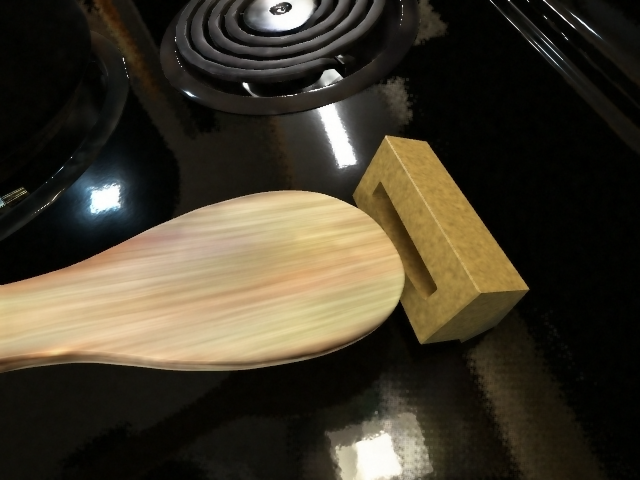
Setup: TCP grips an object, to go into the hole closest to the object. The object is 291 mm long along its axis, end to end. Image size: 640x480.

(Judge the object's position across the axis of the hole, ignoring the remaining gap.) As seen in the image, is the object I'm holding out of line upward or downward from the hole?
downward

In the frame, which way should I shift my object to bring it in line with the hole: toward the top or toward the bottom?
top

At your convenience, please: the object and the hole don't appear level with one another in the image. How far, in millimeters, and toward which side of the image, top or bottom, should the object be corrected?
Toward the top, 2.6 mm

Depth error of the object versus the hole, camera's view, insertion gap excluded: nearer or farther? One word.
nearer

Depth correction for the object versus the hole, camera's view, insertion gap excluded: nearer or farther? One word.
farther

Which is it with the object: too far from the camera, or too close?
Too close to the camera, 4.9 mm.

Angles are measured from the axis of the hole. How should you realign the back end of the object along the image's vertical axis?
Tilt it up

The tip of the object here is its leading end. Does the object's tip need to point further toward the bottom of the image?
Yes
